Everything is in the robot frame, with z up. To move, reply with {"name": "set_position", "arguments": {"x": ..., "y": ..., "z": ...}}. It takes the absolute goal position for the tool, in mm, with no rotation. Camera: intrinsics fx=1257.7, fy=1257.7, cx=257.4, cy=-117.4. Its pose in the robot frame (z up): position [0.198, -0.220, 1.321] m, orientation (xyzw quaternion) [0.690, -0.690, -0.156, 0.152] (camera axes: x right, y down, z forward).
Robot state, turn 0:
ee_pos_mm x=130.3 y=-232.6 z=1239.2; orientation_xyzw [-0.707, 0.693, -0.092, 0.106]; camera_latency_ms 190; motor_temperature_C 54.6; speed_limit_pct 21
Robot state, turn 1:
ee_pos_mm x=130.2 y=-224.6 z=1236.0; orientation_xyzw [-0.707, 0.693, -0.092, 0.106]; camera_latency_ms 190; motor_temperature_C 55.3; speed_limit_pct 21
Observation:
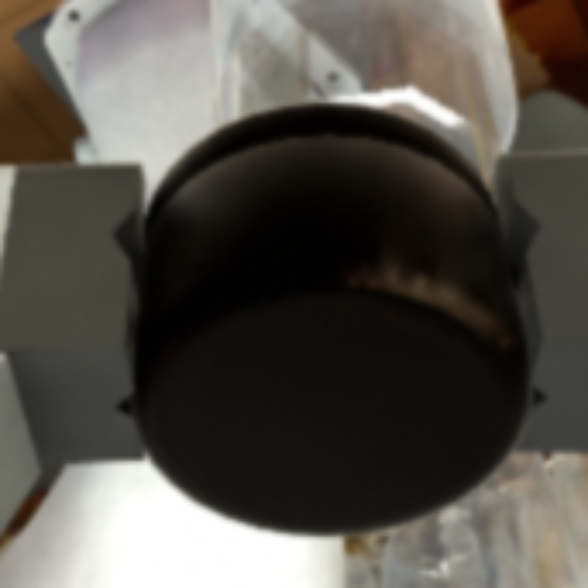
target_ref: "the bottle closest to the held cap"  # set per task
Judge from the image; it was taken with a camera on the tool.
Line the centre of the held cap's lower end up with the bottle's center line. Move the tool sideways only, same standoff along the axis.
{"name": "set_position", "arguments": {"x": 130.6, "y": -229.6, "z": 1236.0}}
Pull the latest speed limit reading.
21%
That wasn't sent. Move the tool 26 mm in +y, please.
{"name": "set_position", "arguments": {"x": 130.2, "y": -198.6, "z": 1236.0}}
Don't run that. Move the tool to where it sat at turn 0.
{"name": "set_position", "arguments": {"x": 130.3, "y": -232.6, "z": 1239.2}}
